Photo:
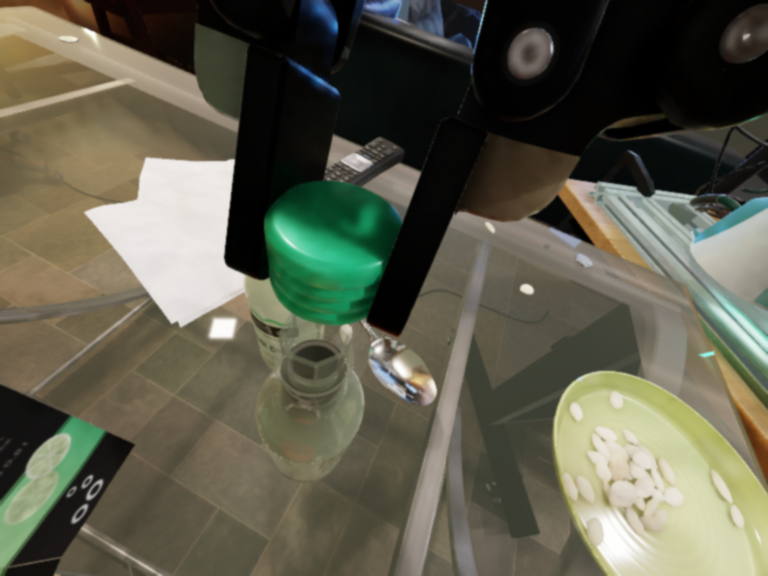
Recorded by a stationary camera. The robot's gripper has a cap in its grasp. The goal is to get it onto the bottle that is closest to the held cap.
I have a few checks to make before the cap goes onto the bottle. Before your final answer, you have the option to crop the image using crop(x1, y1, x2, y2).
crop(230, 180, 470, 420)
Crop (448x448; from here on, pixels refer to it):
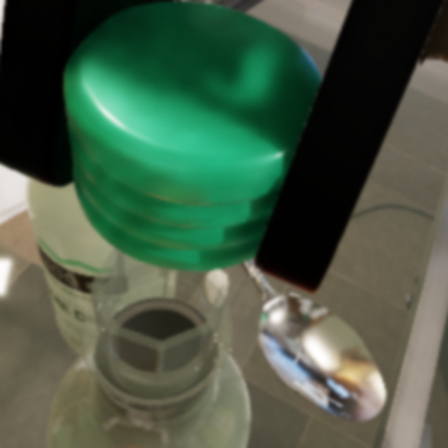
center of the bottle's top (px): (162, 285)
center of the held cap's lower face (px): (191, 182)
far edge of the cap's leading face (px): (196, 108)
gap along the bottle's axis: 24 mm
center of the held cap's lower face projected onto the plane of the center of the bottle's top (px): (179, 280)
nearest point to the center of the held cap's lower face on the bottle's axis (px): (169, 187)
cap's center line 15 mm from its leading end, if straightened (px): (202, 86)
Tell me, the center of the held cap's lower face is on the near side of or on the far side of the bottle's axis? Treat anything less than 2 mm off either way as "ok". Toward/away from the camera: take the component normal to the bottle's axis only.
ok
